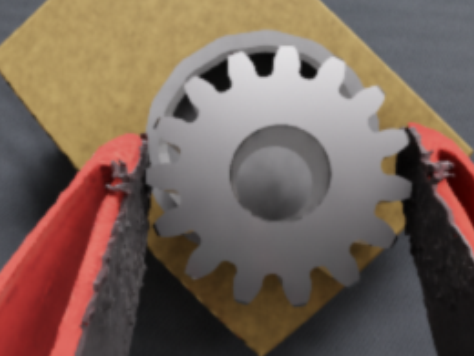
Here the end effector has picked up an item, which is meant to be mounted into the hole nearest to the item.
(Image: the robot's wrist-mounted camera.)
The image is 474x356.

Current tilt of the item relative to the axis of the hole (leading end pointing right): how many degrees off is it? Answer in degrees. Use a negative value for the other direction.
-1
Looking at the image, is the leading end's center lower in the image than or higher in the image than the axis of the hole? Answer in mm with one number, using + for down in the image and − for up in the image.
+6.8
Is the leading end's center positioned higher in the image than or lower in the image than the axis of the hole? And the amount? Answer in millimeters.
lower, 6.8 mm
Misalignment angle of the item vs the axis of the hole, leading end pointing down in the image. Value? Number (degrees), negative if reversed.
+10
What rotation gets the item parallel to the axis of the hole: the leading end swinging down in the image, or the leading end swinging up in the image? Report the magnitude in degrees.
up, 10°
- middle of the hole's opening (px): (262, 147)
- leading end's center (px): (274, 183)
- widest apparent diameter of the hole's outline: 206 px
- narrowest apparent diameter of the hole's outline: 201 px
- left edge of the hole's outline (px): (158, 147)
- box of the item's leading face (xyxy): [167, 81, 379, 287]
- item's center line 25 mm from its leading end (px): (280, 173)
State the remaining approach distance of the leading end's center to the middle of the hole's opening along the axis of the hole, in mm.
Hard to tell when looking along the axis: roughly 3 to 16 mm. A look from the side would settle it.
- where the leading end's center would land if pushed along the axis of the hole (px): (273, 179)
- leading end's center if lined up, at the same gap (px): (262, 149)
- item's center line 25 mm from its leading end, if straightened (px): (277, 200)
